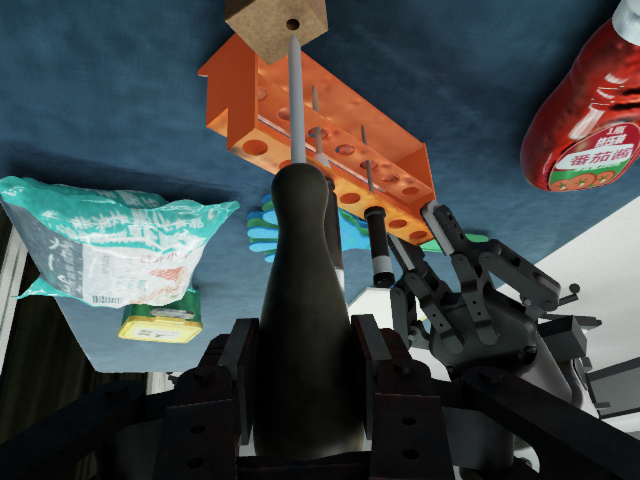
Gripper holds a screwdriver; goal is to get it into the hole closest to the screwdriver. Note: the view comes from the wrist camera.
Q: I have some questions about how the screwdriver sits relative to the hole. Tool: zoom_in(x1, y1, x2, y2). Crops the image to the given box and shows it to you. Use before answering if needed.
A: zoom_in(240, 0, 340, 100)
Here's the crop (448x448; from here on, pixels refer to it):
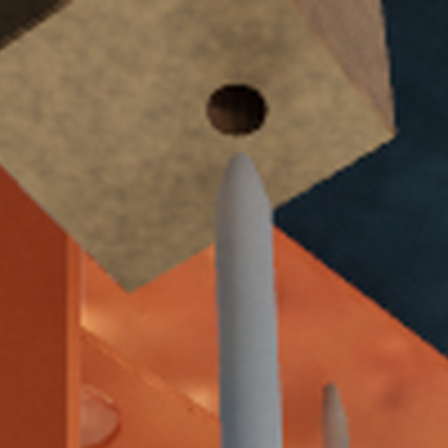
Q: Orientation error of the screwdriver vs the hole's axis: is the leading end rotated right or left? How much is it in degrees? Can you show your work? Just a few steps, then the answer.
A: Leading end at (240, 163)
30 mm back along its center line: (248, 370)
If it were straight, that would be at (253, 378)
The difference has a component of 4.7 px left
At about 10.45 px/mm, that's 4.7 / 10.45 = 0.4 mm
Its back end leans asin(0.4 / 30) = 1° that way, so its leading end points right
Final answer: 1 degree right
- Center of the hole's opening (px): (236, 110)
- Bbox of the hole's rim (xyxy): [206, 83, 267, 136]
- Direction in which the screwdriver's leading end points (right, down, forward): [-0.05, -0.87, 0.49]
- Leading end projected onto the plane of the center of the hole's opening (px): (238, 123)
